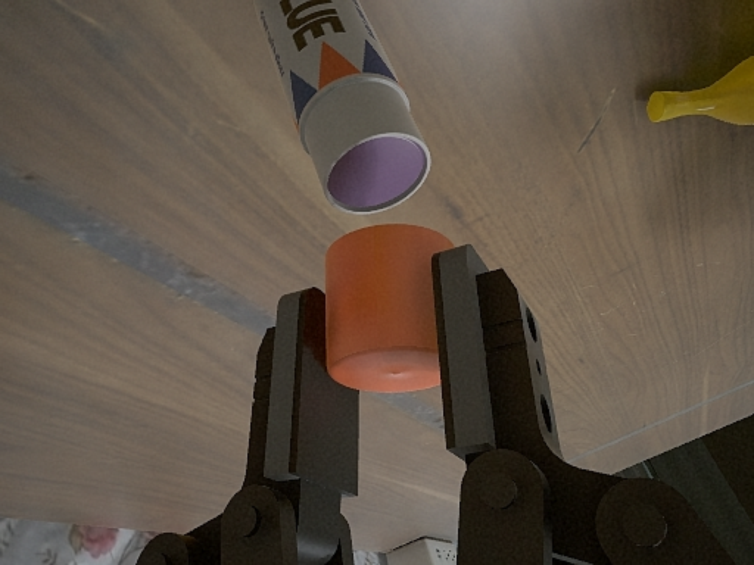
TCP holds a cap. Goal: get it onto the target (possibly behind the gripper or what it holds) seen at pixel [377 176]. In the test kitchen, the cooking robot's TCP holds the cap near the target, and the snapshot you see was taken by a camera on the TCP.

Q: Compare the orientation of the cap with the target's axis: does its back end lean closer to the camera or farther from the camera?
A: farther
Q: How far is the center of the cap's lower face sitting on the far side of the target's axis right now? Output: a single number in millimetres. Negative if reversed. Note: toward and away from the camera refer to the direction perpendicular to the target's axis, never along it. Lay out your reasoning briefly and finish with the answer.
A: Leading end at [390, 258], target at [377, 176]
Gap along the axis ≈ 19.8 mm
Pushed straight on, it lands at [363, 189]
Its miss has a component of 6.5 px farther from the camera
Scale that way ≈ 2.94 px/mm
Offset = 6.5 / 2.94 = 2.2 mm
So: 2.2
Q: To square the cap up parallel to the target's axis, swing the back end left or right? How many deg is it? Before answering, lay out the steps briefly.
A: Leading end at [390, 258]
20 mm back along its center line: [395, 348]
If it were straight, that would be at [423, 340]
The difference has a component of 29.6 px left
At about 5.21 px/mm, that's 29.6 / 5.21 = 5.7 mm
Its back end leans asin(5.7 / 20) = 17° that way, so its leading end points right
So: right, 17°
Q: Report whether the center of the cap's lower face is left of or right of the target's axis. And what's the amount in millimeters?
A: left, 4.2 mm
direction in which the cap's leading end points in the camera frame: [-0.03, -0.89, 0.46]
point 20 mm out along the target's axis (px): [407, 246]
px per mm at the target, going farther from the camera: 3.0
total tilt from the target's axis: 17°
